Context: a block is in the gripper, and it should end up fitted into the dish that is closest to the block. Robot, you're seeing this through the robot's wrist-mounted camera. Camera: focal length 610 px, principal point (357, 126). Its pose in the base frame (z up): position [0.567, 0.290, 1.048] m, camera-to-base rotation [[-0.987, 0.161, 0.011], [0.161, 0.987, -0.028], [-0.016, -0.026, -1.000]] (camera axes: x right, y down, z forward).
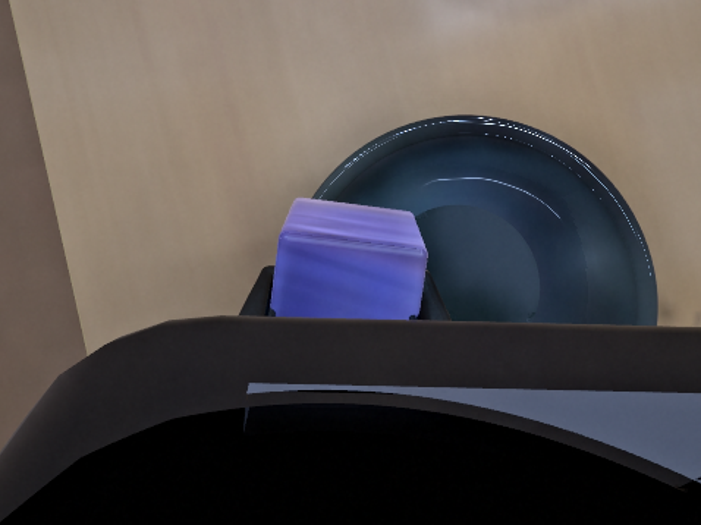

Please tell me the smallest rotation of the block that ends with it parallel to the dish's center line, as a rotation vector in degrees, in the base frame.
[8, 0, 0]
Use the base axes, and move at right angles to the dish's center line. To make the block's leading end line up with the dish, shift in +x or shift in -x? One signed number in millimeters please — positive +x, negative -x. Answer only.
-27.5
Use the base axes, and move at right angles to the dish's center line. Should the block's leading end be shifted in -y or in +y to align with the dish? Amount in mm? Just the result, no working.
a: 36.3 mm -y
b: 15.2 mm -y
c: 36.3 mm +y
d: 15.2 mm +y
d
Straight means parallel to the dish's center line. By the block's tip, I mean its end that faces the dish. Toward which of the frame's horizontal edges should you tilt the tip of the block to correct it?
Toward the bottom edge
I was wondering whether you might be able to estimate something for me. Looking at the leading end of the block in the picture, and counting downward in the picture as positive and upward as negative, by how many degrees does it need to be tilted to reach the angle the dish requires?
+8°
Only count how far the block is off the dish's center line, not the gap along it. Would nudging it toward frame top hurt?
Yes
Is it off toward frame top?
Yes
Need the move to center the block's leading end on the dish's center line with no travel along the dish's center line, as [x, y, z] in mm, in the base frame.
[-27.5, 15.2, 0.0]
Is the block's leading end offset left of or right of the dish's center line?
Left
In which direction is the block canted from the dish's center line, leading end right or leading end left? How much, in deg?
1 degree left
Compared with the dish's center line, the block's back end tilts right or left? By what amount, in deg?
1 degree right
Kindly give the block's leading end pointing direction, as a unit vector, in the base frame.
[0.00, -0.14, -0.99]
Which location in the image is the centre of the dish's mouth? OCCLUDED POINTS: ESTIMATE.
(467, 303)
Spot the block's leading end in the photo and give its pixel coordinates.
(345, 270)
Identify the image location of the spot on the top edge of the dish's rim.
(466, 135)
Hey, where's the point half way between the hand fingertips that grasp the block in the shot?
(341, 291)
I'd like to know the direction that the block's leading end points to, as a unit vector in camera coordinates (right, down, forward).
[-0.01, -0.11, 0.99]
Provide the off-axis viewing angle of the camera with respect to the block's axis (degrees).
20
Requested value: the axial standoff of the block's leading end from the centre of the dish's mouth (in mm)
12.3
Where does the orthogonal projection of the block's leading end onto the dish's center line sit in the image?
(476, 318)
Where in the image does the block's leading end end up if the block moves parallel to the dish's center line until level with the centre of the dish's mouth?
(347, 259)
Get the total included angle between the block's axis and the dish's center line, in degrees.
8
